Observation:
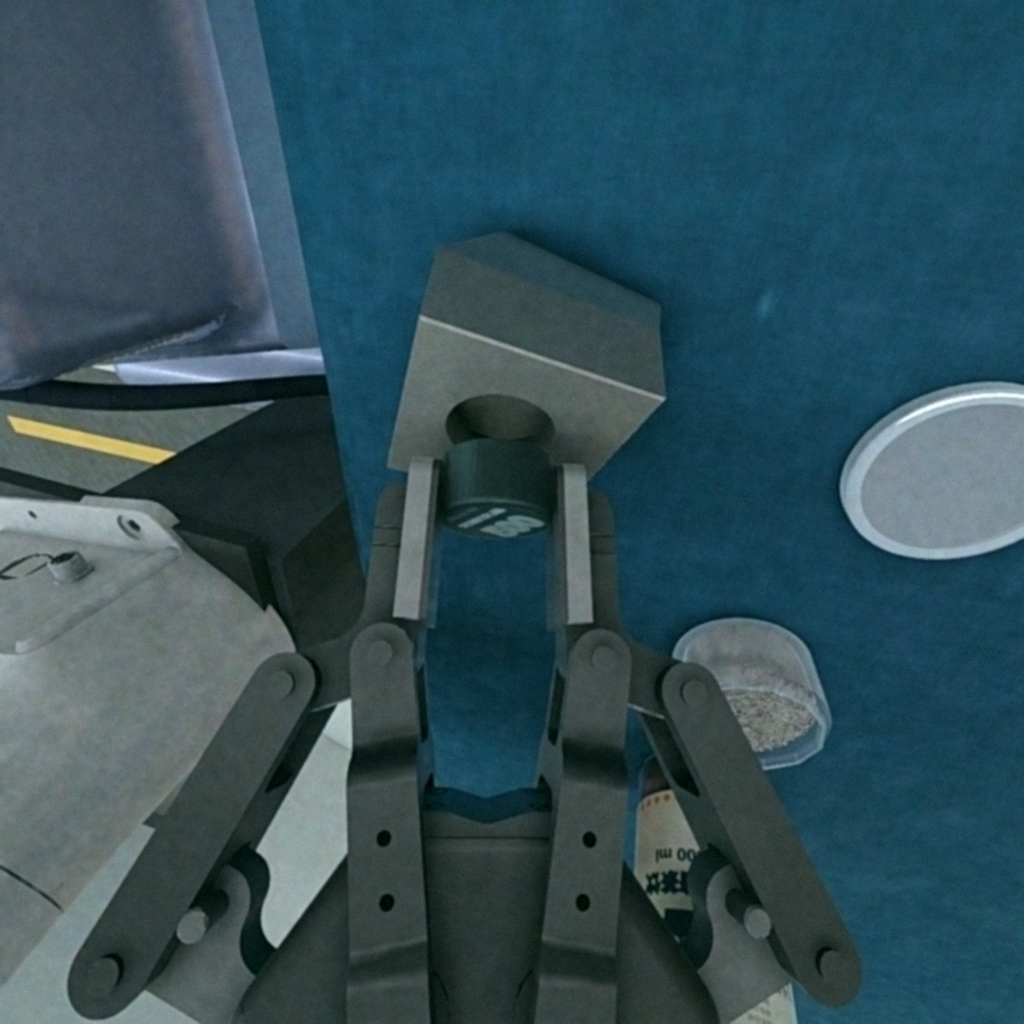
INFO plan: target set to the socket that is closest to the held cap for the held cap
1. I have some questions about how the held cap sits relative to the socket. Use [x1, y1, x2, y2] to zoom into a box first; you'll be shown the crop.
[410, 350, 620, 560]
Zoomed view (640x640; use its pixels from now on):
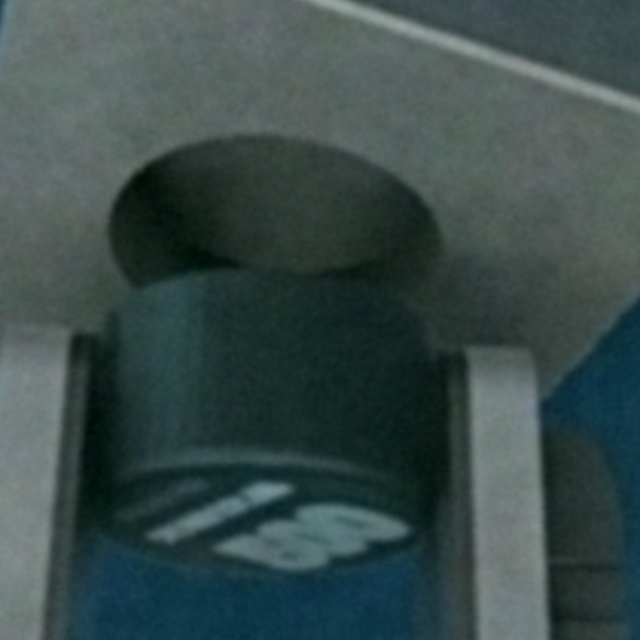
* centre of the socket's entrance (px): (276, 253)
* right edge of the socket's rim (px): (443, 274)
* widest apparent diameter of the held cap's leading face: 340 px
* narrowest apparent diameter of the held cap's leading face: 149 px
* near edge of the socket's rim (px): (289, 136)
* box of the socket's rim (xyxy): [108, 135, 444, 350]
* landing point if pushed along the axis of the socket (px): (278, 254)
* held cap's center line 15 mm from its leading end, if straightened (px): (248, 508)

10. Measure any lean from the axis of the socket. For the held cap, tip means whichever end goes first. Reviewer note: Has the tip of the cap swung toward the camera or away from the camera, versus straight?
The tip has swung 9° toward the camera.

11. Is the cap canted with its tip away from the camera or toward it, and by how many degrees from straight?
Tip toward the camera, 9°

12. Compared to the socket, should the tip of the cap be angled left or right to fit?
Right.

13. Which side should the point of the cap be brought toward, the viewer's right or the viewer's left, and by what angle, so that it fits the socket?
The viewer's right, 4°

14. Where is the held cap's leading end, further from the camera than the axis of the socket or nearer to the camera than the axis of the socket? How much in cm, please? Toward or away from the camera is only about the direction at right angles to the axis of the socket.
0.00 cm
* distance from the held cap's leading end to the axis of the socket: 0.02 cm
